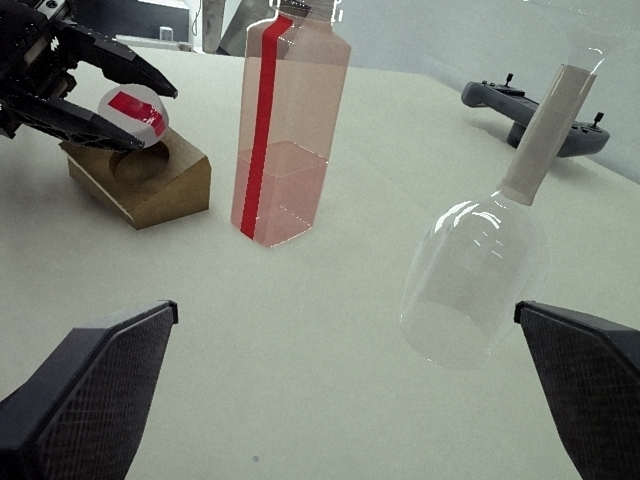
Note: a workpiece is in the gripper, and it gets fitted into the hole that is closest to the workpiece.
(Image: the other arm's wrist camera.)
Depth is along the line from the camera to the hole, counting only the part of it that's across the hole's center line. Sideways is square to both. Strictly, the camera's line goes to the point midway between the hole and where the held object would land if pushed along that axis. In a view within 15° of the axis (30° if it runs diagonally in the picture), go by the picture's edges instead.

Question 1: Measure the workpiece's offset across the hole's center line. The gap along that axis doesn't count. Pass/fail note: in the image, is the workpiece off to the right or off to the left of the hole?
Off to the right
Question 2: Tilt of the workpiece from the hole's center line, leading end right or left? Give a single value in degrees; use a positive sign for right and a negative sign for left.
-1.9
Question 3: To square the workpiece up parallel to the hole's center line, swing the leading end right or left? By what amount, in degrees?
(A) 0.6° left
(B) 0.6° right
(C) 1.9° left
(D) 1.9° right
D
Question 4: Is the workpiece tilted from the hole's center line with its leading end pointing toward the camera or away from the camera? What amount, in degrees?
Away, 12.3°
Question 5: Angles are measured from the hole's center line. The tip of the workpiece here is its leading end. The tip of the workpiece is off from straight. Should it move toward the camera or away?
toward
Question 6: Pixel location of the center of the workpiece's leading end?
[136, 122]
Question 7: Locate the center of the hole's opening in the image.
[139, 159]
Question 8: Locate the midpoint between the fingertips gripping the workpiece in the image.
[158, 121]
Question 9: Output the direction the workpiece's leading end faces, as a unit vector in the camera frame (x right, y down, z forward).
[-0.11, 0.36, 0.92]
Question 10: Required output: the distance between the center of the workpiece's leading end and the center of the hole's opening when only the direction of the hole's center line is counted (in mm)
27 mm
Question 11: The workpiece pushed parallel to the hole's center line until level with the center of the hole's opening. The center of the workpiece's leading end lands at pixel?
[151, 151]
